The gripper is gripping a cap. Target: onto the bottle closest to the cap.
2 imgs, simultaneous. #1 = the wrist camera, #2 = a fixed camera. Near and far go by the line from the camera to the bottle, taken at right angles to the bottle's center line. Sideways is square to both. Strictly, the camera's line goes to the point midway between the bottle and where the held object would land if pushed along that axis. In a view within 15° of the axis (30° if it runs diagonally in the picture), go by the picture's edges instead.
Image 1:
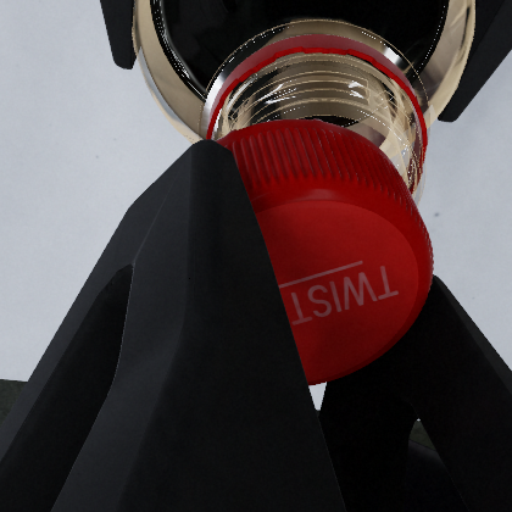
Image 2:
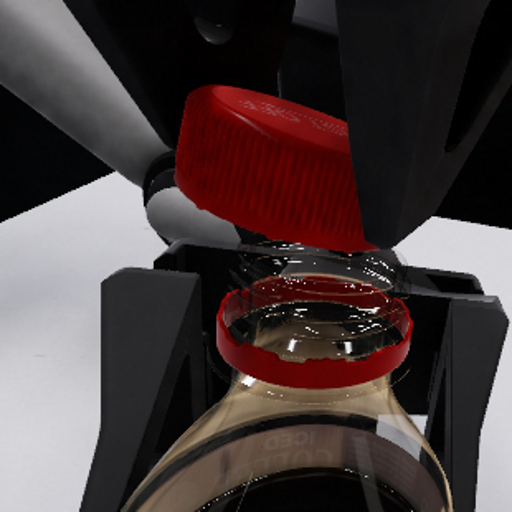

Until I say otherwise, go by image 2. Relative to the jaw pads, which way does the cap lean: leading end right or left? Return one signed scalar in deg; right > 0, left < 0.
0

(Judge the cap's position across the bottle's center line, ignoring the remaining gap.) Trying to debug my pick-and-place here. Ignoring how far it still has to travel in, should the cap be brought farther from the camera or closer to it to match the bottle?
Farther

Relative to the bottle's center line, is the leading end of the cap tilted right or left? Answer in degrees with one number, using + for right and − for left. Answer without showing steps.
-9

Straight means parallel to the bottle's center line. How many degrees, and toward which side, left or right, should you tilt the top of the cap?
9 degrees, left
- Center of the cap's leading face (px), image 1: (283, 230)
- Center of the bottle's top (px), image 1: (320, 197)
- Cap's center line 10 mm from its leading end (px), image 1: (298, 285)
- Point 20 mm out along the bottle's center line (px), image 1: (331, 298)
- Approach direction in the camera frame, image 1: [-0.01, -0.58, 0.81]
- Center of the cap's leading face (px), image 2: (298, 207)
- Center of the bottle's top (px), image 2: (329, 252)
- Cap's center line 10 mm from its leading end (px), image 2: (314, 143)
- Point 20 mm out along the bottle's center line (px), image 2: (341, 123)
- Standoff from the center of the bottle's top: 7 mm
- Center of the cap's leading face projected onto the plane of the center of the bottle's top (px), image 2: (295, 250)
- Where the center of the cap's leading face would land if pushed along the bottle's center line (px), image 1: (282, 199)

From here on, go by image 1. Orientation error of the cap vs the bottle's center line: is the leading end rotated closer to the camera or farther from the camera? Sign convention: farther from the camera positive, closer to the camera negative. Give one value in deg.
-3

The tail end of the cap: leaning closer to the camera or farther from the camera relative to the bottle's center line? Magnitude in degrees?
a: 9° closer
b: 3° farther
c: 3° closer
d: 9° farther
b
